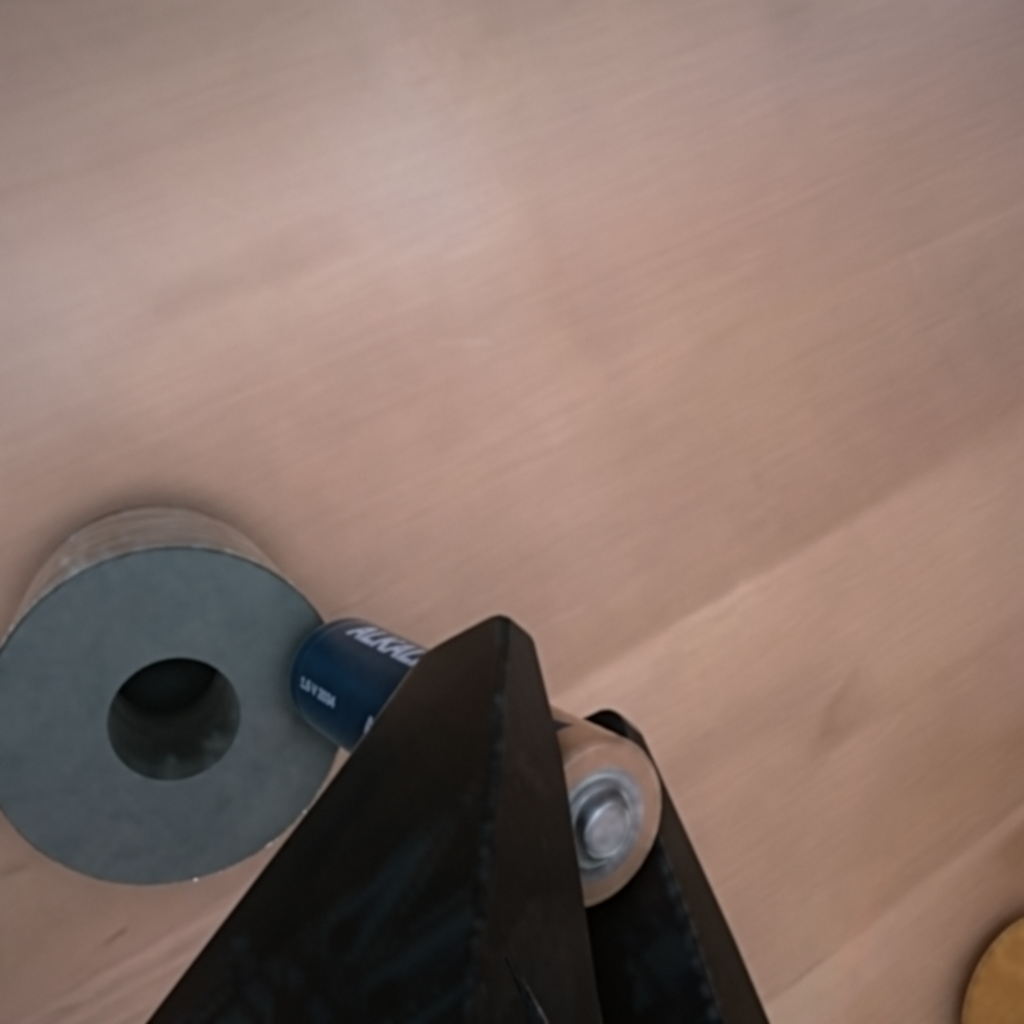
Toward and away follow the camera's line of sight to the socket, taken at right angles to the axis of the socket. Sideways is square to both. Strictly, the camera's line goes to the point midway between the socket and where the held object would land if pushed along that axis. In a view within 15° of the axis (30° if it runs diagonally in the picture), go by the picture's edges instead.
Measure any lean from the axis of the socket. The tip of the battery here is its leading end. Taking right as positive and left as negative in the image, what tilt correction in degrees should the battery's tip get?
11.0°

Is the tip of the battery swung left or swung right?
It's swung left.

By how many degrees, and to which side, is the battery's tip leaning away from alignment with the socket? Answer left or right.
11.0 degrees, left

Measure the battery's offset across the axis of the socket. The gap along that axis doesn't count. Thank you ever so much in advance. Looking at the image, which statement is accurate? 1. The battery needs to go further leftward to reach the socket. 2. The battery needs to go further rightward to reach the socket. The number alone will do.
1

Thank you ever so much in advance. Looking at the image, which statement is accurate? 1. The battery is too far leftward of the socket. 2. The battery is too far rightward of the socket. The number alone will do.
2

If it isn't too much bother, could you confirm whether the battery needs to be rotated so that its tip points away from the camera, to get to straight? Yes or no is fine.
Yes

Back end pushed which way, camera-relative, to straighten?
Toward the camera.
